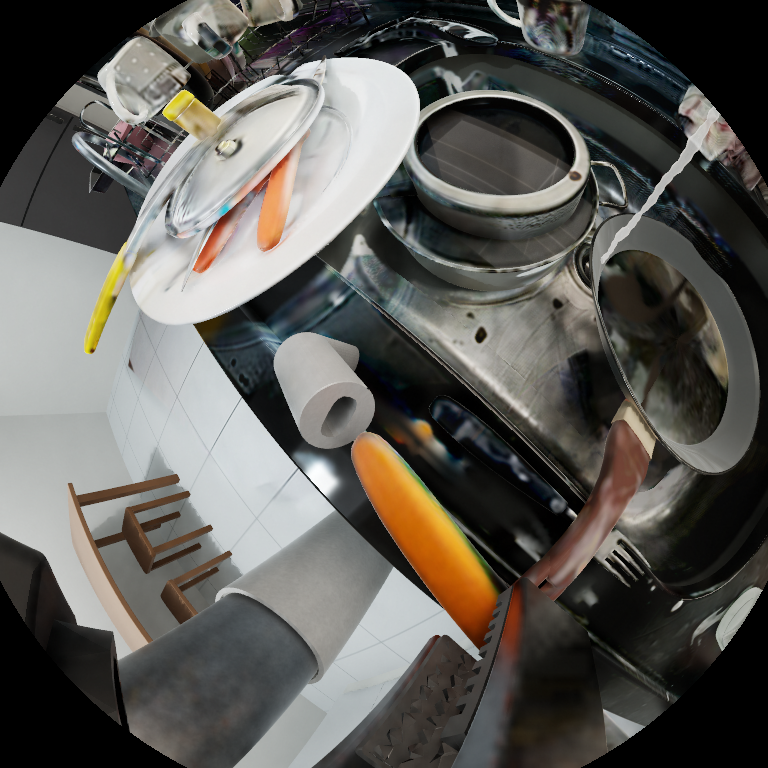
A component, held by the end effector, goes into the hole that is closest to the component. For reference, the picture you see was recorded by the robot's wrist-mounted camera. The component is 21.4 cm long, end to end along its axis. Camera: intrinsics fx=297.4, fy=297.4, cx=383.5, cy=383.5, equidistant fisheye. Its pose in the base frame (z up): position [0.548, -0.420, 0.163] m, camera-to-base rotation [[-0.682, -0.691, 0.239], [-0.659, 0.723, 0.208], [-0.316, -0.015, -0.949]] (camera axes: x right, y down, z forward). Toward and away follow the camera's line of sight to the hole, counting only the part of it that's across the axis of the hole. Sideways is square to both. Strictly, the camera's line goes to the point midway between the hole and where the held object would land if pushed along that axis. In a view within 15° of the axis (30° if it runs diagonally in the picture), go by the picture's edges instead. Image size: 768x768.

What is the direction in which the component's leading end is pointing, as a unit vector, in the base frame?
[0.83, 0.11, -0.54]
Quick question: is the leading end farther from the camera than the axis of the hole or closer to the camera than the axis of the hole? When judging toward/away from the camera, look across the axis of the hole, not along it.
farther
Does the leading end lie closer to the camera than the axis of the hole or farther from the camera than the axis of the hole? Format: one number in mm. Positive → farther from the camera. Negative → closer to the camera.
5.6
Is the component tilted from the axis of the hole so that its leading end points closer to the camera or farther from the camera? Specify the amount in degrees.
farther, 1 deg
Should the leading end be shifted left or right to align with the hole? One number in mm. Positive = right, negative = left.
-1.9
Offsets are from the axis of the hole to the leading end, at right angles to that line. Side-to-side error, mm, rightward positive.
1.9 mm
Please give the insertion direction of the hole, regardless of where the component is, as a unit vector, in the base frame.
[0.84, 0.11, -0.53]
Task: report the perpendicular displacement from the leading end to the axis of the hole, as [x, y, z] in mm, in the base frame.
[3.2, -0.8, 4.9]
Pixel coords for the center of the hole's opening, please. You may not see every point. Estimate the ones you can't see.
(338, 417)
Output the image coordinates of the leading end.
(360, 441)
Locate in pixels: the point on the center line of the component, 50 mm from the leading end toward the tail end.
(444, 558)
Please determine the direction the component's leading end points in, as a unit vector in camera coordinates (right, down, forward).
[-0.47, -0.49, 0.74]
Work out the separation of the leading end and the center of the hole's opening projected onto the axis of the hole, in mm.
10.2 mm
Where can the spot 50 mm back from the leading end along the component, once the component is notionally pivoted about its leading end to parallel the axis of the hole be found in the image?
(445, 558)
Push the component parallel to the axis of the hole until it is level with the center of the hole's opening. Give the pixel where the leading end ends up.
(349, 424)
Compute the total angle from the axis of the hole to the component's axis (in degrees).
1 deg
